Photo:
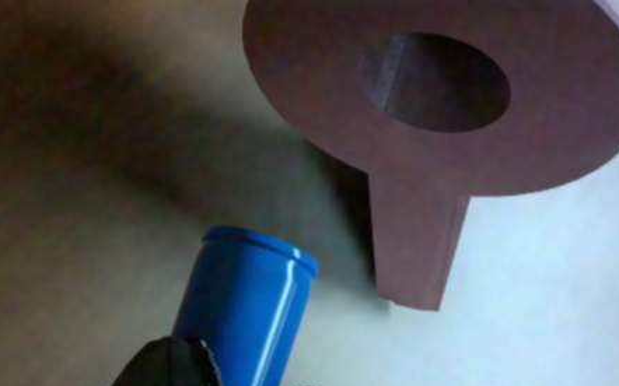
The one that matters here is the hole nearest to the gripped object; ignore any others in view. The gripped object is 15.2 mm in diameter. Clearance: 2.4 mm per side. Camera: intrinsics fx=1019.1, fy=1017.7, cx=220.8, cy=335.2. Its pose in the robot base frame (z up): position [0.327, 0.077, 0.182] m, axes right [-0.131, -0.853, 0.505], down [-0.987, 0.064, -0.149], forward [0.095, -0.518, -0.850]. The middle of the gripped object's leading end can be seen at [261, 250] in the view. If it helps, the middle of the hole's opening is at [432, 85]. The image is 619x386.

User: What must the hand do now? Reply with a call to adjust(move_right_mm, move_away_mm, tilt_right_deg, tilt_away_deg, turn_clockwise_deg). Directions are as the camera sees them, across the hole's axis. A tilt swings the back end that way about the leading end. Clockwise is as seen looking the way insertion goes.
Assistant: adjust(14.1, -4.6, -1, -10, 0)
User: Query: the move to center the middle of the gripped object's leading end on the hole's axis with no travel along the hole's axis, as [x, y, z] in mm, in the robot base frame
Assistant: [-5.1, -8.7, 10.9]
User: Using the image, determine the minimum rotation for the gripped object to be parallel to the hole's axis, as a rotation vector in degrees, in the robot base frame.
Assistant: [4, 7, -6]
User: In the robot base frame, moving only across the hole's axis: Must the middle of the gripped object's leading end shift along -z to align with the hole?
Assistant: No
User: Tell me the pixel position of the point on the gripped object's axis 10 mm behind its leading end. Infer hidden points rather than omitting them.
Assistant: [236, 324]
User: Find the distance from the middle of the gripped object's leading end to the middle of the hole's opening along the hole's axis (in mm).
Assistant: 28
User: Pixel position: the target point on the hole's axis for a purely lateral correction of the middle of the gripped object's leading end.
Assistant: [376, 270]
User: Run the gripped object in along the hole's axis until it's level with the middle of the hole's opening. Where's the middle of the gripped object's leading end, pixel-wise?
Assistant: [323, 74]
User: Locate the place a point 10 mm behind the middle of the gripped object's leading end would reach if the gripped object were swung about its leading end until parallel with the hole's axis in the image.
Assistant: [236, 320]
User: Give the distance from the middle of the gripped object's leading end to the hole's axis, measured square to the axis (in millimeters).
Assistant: 15
